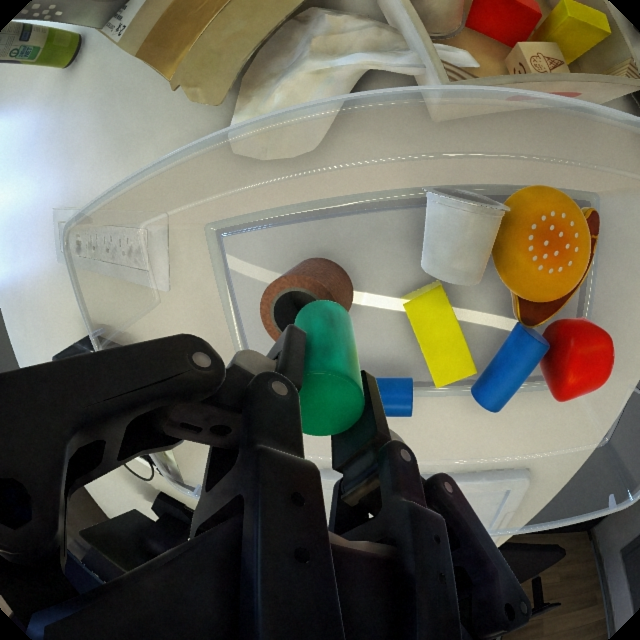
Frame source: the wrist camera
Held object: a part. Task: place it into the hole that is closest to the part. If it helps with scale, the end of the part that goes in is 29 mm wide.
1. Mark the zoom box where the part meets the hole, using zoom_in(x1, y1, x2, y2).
zoom_in(230, 250, 500, 520)
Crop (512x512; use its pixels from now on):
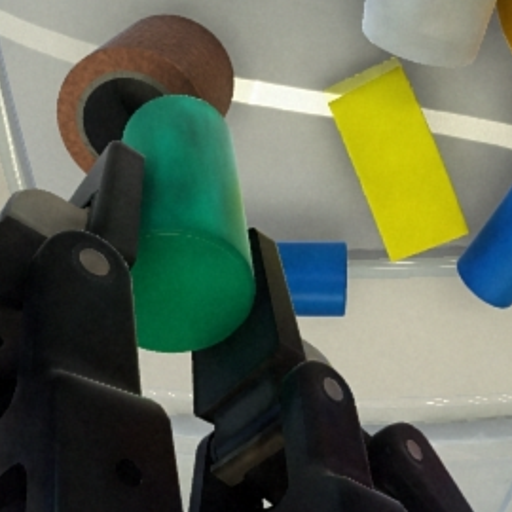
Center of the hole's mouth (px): (130, 126)
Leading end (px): (177, 145)
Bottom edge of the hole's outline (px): (131, 171)
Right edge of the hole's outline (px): (180, 131)
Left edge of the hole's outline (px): (82, 121)
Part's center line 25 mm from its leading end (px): (177, 193)
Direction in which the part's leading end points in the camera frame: [0.01, -0.40, 0.91]
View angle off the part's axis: 25 deg
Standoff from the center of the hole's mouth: 16.6 mm
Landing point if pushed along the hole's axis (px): (192, 121)
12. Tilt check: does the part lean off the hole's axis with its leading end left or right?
Left
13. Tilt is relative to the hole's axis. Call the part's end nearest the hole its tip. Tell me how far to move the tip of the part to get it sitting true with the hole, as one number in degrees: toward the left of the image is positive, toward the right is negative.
-14°
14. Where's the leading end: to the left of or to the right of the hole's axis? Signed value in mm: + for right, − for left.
18.9
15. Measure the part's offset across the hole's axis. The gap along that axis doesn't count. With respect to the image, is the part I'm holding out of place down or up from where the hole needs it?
up
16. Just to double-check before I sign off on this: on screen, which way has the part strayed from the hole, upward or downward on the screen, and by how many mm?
Upward, 3.7 mm
